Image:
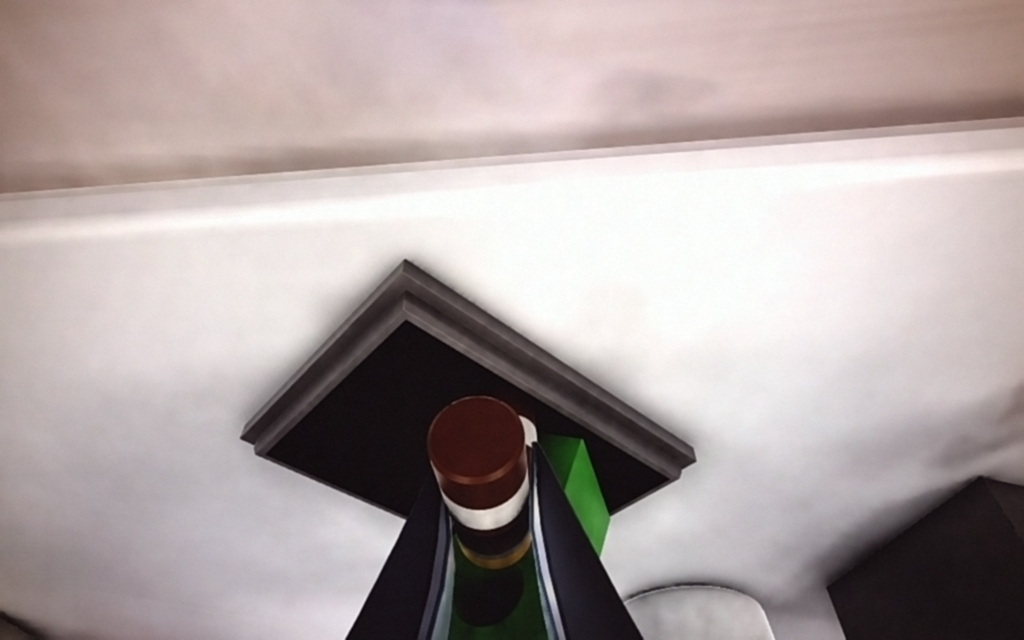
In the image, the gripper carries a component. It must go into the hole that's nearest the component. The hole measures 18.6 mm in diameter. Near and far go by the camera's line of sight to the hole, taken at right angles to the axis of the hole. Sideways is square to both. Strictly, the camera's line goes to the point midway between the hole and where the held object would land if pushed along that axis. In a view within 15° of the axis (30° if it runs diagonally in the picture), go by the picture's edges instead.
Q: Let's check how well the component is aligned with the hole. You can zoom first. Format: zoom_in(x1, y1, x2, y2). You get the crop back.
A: zoom_in(280, 210, 710, 640)
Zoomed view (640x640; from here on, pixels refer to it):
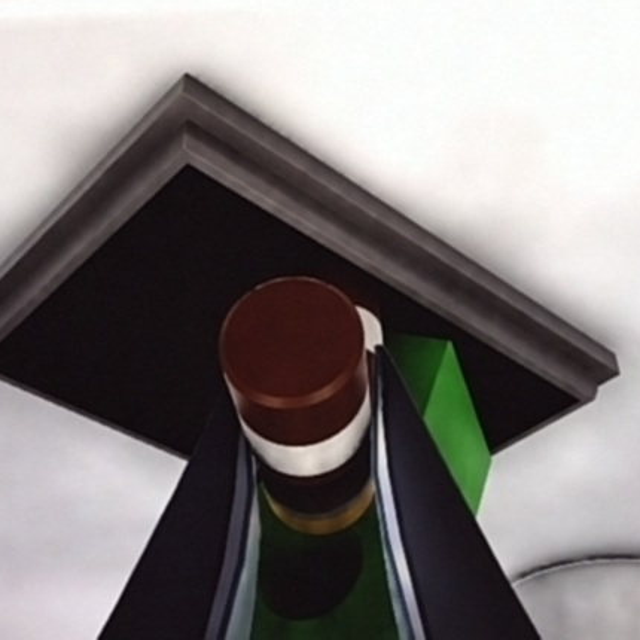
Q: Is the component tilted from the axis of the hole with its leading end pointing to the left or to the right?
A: left
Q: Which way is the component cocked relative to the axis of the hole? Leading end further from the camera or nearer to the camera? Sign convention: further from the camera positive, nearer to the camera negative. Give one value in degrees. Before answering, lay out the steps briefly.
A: Leading end at (320, 478)
30 mm back along its center line: (301, 386)
If it were straight, that would be at (248, 355)
The difference has a component of 48.7 px nearer to the camera
At about 6.32 px/mm, that's 48.7 / 6.32 = 7.7 mm
Its rear end leans asin(7.7 / 30) = 15° that way, so its leading end points further from the camera
So: +15
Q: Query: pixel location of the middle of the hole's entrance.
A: (306, 559)
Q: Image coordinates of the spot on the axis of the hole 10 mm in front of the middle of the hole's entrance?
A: (286, 530)
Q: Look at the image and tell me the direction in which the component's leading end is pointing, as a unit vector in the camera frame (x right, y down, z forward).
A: [0.06, 0.62, 0.78]
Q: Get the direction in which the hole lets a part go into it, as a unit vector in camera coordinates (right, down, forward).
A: [0.28, 0.72, 0.64]
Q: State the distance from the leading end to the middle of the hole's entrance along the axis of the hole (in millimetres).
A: 23.1
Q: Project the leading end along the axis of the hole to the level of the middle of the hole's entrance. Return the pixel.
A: (363, 551)
